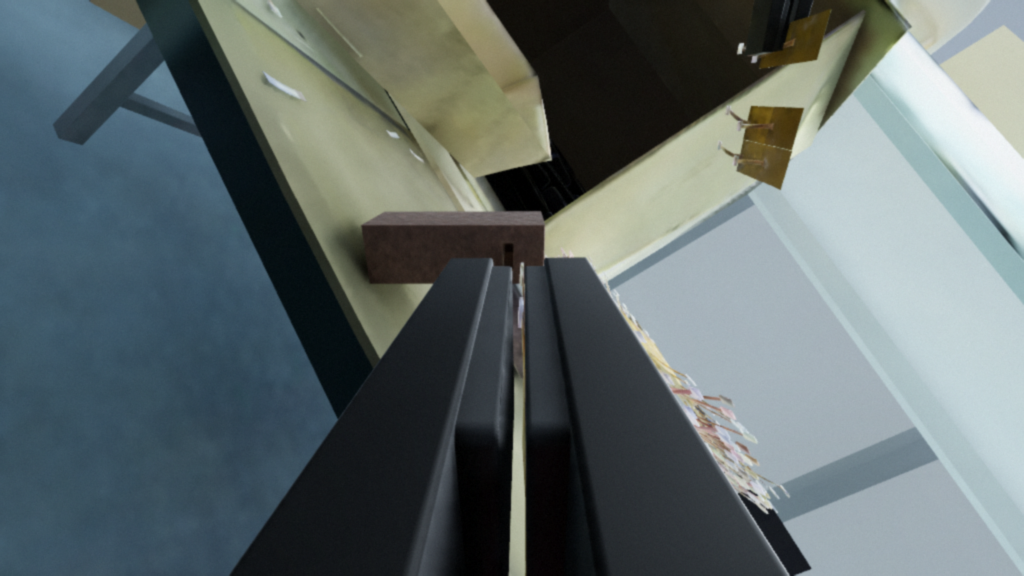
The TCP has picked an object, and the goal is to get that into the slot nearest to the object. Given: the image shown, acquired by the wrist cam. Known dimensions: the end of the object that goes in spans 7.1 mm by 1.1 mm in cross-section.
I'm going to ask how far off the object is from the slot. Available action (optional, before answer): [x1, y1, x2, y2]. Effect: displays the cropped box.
[470, 210, 570, 310]
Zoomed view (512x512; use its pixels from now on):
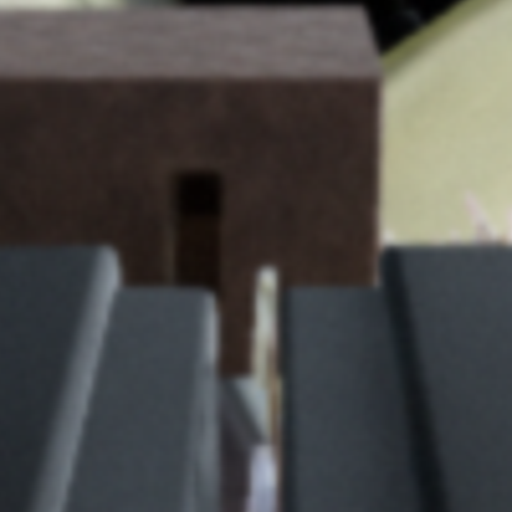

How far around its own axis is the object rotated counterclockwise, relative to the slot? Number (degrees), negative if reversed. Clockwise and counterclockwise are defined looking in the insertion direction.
-4

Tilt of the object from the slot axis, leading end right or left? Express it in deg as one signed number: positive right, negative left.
0

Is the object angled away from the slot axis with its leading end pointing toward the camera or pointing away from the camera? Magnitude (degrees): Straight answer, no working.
away, 1°

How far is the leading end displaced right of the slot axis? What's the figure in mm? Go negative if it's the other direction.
5.1

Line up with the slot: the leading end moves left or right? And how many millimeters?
left, 5.1 mm

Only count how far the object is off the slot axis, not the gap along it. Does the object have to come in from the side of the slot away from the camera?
Yes

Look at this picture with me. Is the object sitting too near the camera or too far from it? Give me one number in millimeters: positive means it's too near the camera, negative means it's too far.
-5.1 mm

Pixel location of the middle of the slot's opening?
[195, 237]

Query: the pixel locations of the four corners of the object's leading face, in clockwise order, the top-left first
[260, 268], [274, 269], [266, 360], [252, 359]

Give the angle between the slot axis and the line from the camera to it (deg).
17°

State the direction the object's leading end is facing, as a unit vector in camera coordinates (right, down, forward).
[0.01, -0.34, 0.94]

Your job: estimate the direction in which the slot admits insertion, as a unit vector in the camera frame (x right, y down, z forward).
[0.01, -0.36, 0.93]

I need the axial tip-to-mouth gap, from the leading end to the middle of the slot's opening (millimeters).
2.3 mm

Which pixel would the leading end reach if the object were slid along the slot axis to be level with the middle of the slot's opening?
[263, 304]
